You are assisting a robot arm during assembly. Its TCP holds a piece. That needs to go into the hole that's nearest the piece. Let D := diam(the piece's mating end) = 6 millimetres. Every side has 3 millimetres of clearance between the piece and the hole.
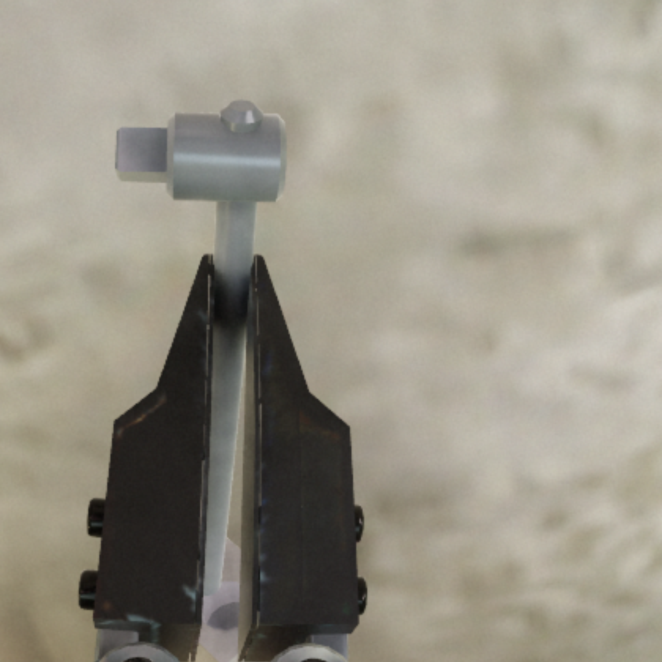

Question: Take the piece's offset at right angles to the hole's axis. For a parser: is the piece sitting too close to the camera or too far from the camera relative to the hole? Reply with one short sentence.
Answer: It is too far from the camera.
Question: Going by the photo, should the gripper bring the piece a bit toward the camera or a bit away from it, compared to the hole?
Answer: A bit toward the camera, 5 mm.
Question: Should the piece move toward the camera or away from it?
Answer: toward
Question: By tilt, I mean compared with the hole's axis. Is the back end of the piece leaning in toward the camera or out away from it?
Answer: away
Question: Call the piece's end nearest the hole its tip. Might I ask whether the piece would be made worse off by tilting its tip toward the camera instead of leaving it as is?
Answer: Yes
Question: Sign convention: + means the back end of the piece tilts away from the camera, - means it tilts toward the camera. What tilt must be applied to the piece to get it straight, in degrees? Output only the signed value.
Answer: -1.8
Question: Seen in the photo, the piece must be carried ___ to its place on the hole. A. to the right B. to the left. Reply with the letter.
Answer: A
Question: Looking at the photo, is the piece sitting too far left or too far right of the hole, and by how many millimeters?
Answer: Too far left, 2 mm
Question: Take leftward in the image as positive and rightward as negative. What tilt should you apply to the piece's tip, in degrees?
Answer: -14.4°
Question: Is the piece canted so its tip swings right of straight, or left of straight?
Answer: Left
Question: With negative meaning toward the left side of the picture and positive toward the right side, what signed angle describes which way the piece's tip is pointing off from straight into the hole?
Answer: -14.4°
